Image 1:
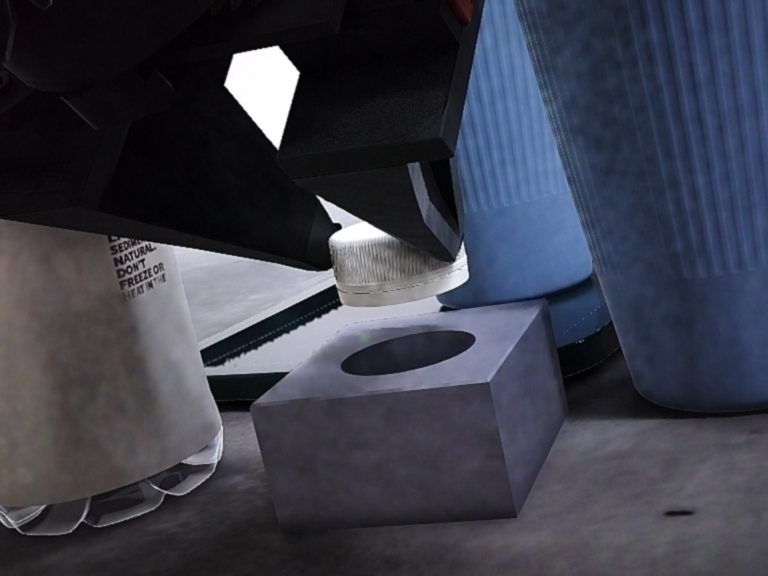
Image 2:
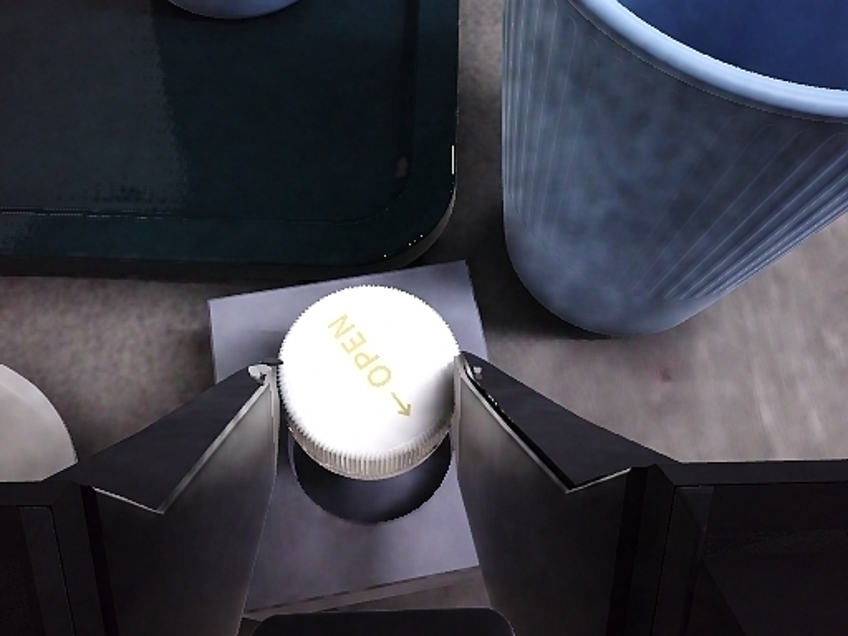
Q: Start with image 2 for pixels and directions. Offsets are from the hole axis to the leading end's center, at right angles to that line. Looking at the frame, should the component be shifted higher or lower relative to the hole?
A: Lower
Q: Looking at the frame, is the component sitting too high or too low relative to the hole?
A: Too high
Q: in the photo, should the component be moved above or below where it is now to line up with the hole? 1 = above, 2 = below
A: 2
